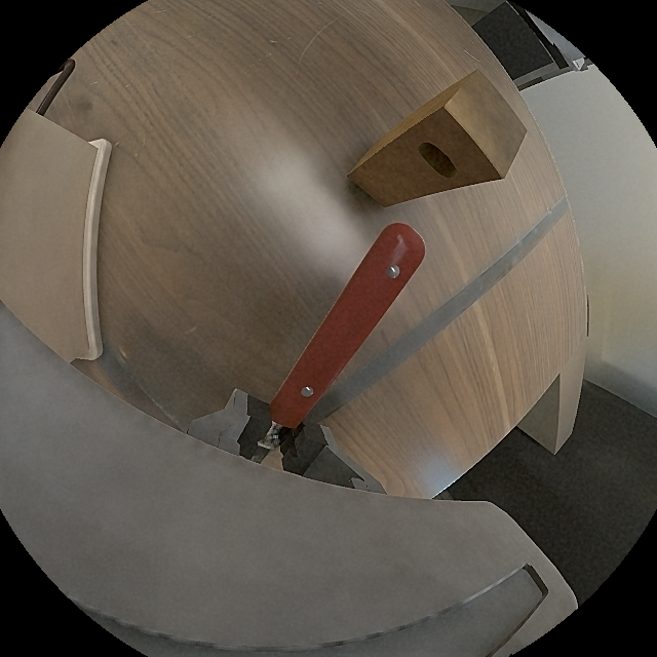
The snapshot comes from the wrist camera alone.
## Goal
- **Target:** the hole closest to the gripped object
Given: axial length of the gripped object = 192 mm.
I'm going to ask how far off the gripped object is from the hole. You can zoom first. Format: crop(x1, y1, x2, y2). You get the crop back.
crop(190, 80, 490, 380)
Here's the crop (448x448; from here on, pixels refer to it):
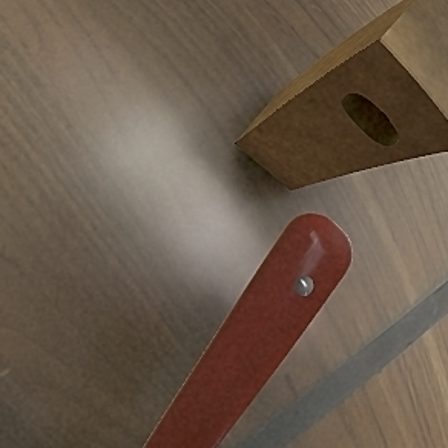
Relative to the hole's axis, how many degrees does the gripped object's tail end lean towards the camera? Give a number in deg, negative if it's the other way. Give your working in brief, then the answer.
Leading end at [333, 224]
50 mm back along its center line: [210, 404]
If it were straight, that would be at [206, 405]
The difference has a component of 2.7 px further from the camera
At about 0.76 px/mm, that's 2.7 / 0.76 = 3.6 mm
Its tail end leans asin(3.6 / 50) = 4° that way, so its leading end points nearer to the camera
=> -4
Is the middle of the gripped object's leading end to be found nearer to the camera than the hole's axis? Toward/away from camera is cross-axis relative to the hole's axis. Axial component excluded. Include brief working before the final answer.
Leading end at [333, 224], hole at [370, 120]
Gap along the axis ≈ 33.5 mm
Pushed straight in, it lands at [395, 132]
Its miss has a component of 4.2 px nearer to the camera
Scale that way ≈ 2.24 px/mm
Offset = 4.2 / 2.24 = 1.9 mm
=> Yes
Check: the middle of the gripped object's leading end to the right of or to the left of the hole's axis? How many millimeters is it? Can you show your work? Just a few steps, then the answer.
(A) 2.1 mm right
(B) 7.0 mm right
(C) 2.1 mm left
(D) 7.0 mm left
Leading end at [333, 224], hole at [370, 120]
Gap along the axis ≈ 33.5 mm
Pushed straight in, it lands at [395, 132]
Its miss has a component of 27.7 px to the right
Scale that way ≈ 3.93 px/mm
Offset = 27.7 / 3.93 = 7.0 mm
=> B
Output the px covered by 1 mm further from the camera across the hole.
2.2
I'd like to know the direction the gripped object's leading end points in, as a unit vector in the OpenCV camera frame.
[0.56, -0.82, -0.17]
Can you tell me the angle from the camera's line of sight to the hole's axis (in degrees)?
51
